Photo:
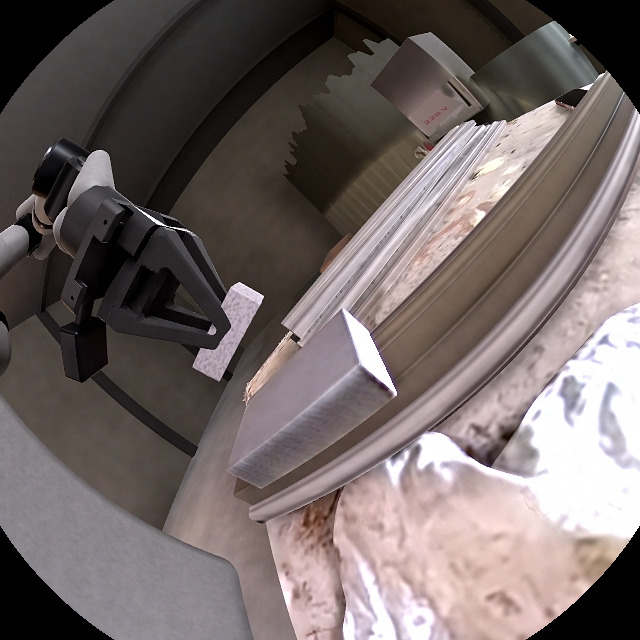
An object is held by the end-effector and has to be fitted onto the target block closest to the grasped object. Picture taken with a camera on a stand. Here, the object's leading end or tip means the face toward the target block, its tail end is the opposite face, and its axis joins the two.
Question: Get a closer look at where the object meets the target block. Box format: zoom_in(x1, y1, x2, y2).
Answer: zoom_in(140, 220, 470, 550)
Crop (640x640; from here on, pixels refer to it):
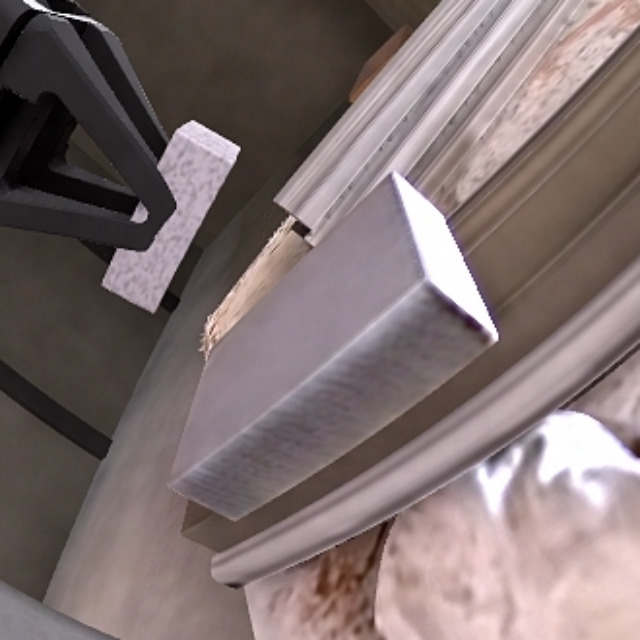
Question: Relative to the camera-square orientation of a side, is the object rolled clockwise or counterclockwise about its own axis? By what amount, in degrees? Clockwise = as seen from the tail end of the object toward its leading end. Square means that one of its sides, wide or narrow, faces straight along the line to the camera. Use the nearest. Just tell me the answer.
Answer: clockwise, 19.2°
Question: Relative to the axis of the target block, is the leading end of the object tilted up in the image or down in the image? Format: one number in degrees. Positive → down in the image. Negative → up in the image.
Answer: -10.0
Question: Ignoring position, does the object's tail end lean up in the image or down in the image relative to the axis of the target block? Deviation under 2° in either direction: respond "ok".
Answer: down
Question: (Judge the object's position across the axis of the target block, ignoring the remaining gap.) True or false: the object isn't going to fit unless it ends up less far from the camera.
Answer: True
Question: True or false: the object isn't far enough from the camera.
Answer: False
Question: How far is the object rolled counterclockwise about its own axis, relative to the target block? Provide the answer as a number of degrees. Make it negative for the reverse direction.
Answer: 10.6
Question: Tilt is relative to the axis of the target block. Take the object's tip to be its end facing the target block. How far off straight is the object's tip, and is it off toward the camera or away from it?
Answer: 3.7°, toward the camera
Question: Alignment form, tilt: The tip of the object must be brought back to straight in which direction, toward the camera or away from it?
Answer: The tip must be brought back 3.7° away from the camera.
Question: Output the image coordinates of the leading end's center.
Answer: (197,228)
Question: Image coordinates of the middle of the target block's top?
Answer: (280,325)
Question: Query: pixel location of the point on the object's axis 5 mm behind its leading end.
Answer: (184,221)
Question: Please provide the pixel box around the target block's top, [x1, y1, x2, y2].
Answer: [164, 165, 428, 488]
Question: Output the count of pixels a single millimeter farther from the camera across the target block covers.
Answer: 1.1
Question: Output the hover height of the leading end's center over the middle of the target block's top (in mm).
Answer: 33 mm
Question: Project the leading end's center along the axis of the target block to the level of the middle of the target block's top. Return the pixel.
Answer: (273,287)
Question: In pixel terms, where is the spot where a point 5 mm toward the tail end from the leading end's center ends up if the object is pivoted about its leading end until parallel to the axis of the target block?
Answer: (185,219)
